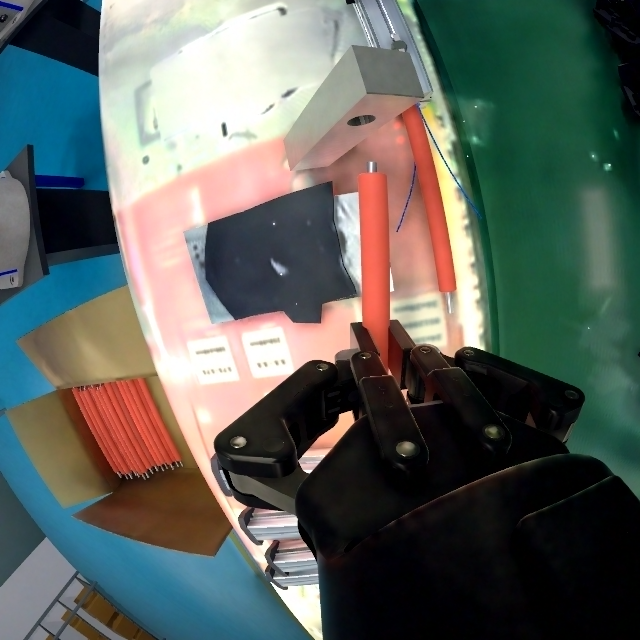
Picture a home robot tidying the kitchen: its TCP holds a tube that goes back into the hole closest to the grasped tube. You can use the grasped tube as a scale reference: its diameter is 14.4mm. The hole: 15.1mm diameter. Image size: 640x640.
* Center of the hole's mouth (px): [361, 120]
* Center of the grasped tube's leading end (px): [371, 162]
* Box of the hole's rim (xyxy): [347, 114, 375, 126]
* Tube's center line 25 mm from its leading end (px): [373, 210]
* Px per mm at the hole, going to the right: 1.9
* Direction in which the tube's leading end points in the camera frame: [-0.05, -0.96, -0.28]
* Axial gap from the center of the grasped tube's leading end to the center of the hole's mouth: 24.4 mm
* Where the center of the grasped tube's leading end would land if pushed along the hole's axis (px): [360, 118]
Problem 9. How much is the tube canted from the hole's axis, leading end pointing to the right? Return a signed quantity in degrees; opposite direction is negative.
10
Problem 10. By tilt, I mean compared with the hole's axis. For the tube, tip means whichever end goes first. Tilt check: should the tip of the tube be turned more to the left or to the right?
left
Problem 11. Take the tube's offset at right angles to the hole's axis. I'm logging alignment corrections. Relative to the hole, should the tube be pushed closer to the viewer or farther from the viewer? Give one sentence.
It should be pushed farther from the viewer.
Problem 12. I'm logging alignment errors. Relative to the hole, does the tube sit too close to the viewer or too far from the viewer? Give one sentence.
It sits too close to the viewer.
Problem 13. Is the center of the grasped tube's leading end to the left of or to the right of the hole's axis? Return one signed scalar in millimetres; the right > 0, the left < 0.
-0.3
